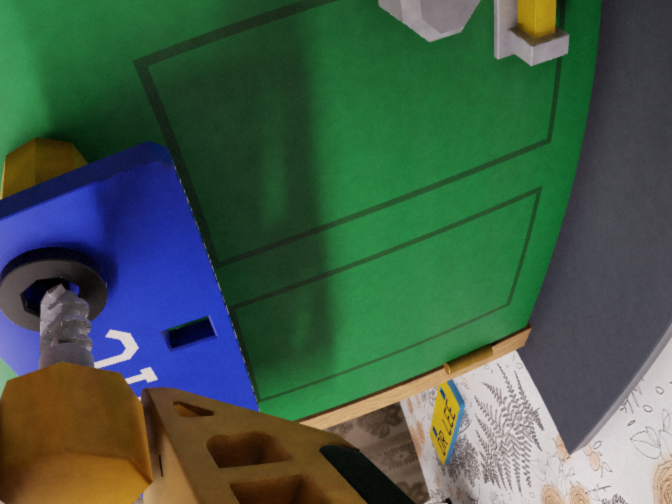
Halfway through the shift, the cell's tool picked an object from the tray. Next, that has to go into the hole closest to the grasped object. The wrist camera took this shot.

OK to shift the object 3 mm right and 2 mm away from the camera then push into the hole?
Not yet. That move goes the wrong way. Tilt the object's back end 6° away from the camera, pivoting on its leading end. Shift the object 3 mm left and 2 mm away from the camera. Then slide it straight in.
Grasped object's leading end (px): (64, 299)
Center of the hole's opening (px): (52, 299)
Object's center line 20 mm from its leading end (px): (66, 372)
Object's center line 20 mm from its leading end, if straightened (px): (68, 378)
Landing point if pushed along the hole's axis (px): (64, 294)
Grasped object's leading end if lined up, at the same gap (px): (52, 304)
